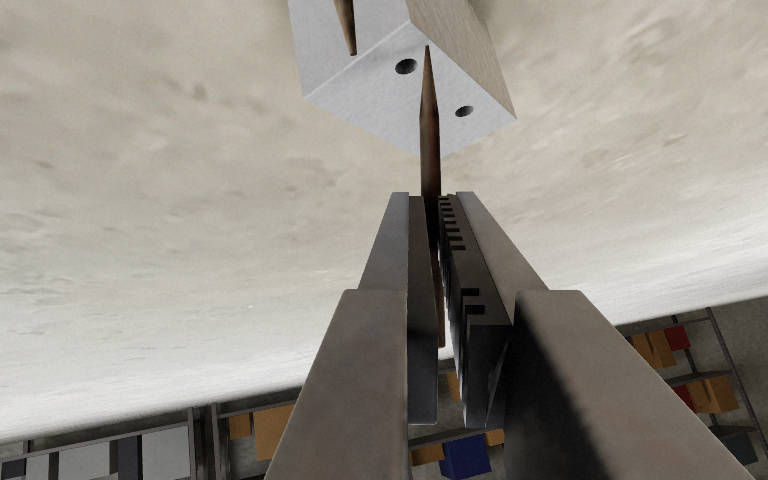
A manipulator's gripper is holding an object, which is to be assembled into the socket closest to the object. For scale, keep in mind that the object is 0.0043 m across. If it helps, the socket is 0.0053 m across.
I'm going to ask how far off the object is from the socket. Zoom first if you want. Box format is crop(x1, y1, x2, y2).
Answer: crop(280, 0, 520, 240)
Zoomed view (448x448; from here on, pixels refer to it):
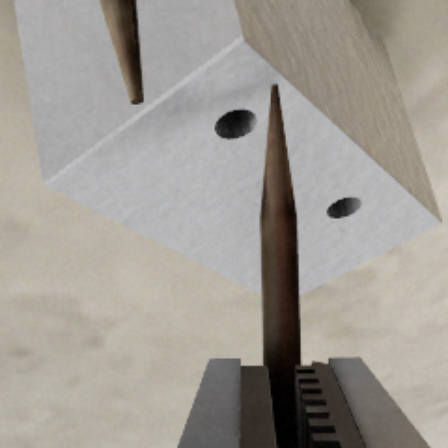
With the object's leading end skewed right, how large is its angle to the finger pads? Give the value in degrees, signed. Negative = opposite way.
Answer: -1
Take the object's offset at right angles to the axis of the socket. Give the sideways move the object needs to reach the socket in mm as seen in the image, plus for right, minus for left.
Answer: -5.6 mm
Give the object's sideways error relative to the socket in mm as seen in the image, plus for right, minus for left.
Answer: +5.6 mm
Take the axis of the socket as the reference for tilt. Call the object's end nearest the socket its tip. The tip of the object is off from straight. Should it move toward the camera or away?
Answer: away
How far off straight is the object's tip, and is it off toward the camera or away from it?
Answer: 11°, toward the camera
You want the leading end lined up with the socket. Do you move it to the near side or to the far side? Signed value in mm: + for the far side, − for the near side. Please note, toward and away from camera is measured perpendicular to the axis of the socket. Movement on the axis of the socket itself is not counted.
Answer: 5.0
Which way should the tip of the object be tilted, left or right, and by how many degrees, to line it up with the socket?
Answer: Left, 13 degrees
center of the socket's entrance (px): (235, 124)
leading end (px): (274, 86)
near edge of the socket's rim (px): (231, 110)
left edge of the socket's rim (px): (214, 131)
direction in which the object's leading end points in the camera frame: [-0.02, -1.00, 0.08]
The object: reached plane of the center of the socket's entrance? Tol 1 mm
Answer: yes
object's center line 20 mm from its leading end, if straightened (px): (314, 231)
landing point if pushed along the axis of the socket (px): (273, 83)
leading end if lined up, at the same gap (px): (236, 127)
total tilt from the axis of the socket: 17°
